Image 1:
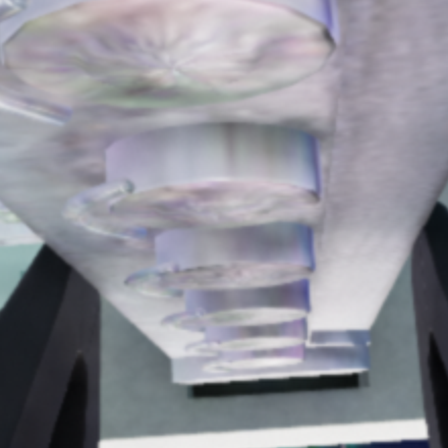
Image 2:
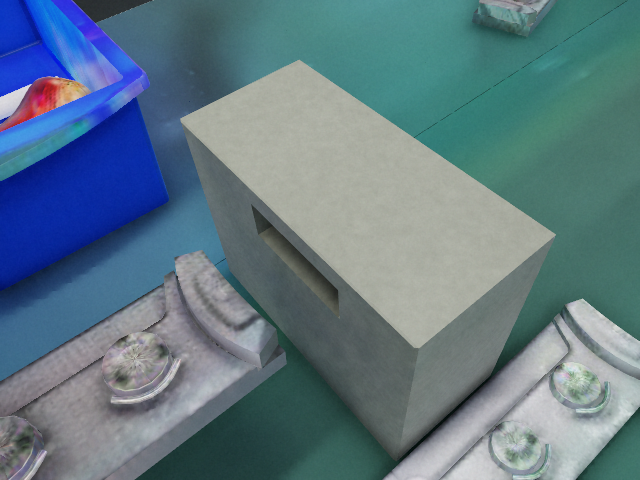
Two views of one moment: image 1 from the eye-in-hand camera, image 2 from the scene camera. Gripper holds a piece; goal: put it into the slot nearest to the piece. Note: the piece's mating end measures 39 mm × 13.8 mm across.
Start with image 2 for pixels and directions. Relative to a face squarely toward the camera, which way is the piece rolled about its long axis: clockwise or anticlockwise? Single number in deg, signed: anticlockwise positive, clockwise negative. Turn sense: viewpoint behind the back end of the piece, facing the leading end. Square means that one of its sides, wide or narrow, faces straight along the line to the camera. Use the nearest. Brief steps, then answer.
Across its leading end, its midline runs from (201, 259) to (285, 350)
Square to the camera, that would run from (200, 241) to (280, 362)
So it's rolled about 33° anticlockwise
Answer: +33
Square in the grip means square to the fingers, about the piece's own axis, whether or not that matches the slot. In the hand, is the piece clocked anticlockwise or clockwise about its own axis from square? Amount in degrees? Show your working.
Across its leading end, its midline runs from (201, 259) to (285, 350)
Square in the fingers, that would run from (201, 259) to (285, 351)
So it's rolled about 0°
Answer: 0°
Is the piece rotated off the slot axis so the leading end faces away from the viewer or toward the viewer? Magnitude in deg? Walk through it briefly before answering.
Leading end at (240, 301)
50 mm back along its center line: (61, 421)
If it were straight, that would be at (63, 420)
The difference has a component of 3.2 px toward the viewer
At about 0.88 px/mm, that's 3.2 / 0.88 = 3.6 mm
Its back end leans asin(3.6 / 50) = 4° that way, so its leading end points away from the viewer
Answer: Away, 4°
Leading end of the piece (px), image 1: (270, 344)
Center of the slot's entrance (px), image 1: (277, 359)
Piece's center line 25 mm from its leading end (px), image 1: (267, 330)
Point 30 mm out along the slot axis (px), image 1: (280, 335)
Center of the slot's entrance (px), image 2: (293, 259)
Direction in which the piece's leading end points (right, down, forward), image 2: [0.76, -0.50, 0.42]
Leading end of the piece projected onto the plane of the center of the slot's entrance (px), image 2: (297, 263)
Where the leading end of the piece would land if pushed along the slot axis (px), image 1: (269, 359)
